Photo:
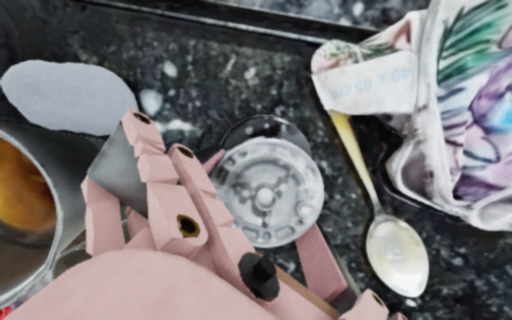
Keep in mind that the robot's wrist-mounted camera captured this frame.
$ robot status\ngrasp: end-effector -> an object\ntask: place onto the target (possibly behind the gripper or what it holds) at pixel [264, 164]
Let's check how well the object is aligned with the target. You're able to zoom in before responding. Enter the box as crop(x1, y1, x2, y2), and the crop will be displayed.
crop(140, 100, 350, 310)
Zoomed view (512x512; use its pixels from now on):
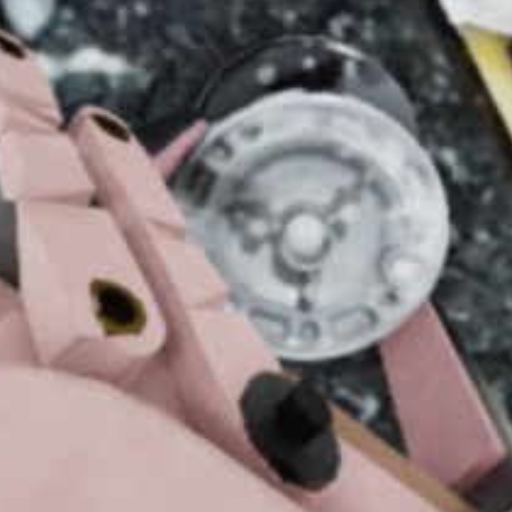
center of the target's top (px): [302, 156]
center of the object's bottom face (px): [304, 219]
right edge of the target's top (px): [419, 156]
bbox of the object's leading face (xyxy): [174, 87, 437, 336]
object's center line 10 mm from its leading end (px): [305, 232]
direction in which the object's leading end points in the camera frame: [0.03, -0.22, 0.98]
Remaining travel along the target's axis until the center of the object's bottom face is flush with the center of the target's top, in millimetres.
Can't tell exactly from nearly end-on: about 2 to 19 mm. A look from the side would help.
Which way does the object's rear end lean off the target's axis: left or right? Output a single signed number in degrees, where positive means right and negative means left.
-0.1
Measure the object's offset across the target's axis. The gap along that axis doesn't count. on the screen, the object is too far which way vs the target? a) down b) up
a
